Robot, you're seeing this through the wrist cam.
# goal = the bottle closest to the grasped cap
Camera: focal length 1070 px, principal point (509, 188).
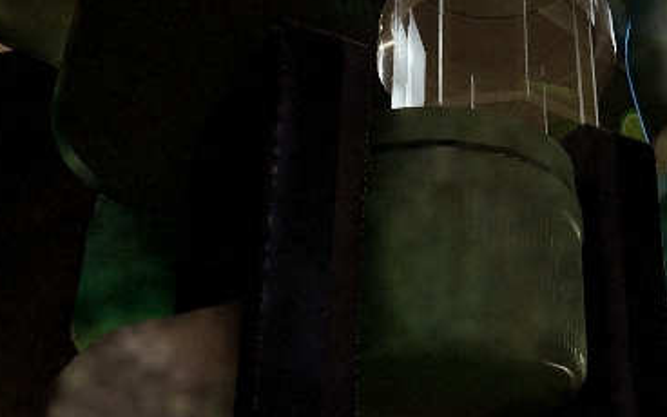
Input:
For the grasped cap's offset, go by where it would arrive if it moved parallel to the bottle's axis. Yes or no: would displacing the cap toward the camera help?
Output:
No
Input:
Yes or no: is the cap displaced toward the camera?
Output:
Yes
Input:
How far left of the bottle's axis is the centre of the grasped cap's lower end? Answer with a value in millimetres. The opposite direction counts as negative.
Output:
5.9
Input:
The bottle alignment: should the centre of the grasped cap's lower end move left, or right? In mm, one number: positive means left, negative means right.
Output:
-5.9
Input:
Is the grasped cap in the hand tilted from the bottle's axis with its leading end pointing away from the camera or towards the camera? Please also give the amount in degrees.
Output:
4 degrees towards
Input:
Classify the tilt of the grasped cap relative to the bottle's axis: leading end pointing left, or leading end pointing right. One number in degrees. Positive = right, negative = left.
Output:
0
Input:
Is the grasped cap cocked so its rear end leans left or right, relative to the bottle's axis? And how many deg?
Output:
0 degrees
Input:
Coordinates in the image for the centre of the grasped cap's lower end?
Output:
(435, 177)
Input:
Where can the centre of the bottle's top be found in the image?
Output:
(498, 153)
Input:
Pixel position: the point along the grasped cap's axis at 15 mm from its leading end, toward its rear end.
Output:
(435, 334)
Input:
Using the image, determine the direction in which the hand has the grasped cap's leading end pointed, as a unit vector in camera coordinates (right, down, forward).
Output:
[-0.03, -0.89, 0.46]
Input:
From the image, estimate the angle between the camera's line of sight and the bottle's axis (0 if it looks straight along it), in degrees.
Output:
57
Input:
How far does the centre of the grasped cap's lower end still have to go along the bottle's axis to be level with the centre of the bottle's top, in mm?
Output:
4.9 mm
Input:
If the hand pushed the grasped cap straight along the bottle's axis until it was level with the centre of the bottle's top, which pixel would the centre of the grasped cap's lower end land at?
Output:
(436, 132)
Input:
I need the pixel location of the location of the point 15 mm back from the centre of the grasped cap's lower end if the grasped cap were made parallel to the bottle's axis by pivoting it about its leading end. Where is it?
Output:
(433, 330)
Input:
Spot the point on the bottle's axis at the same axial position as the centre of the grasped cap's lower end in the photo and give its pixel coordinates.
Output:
(499, 196)
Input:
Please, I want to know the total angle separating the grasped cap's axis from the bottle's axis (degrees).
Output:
4
